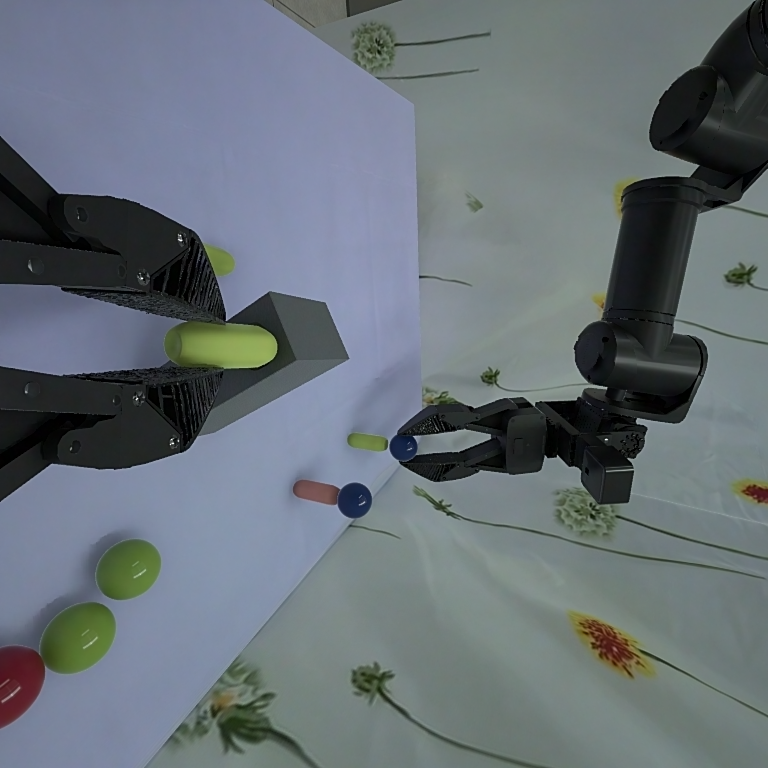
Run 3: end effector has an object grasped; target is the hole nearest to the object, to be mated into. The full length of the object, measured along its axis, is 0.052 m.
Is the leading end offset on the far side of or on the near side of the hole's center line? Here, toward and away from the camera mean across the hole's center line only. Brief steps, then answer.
Leading end at (268, 347), hole at (254, 346)
Gap along the axis ≈ 1.0 mm
Pushed straight in, it lands at (269, 347)
Its miss has a component of 15.1 px to the near side
Scale that way ≈ 1.52 px/mm
Offset = 15.1 / 1.52 = 9.9 mm
So: Near side
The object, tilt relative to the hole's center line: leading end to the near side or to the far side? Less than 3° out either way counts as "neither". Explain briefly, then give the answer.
If it were straight, the object would be seen about 39° from end-on
It's seen about 47° from end-on
Its rear end leans 47 - 39 = 8° to the far side, so its leading end points to the near side
So: Near side
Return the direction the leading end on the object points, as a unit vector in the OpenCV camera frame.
[0.52, -0.05, 0.85]
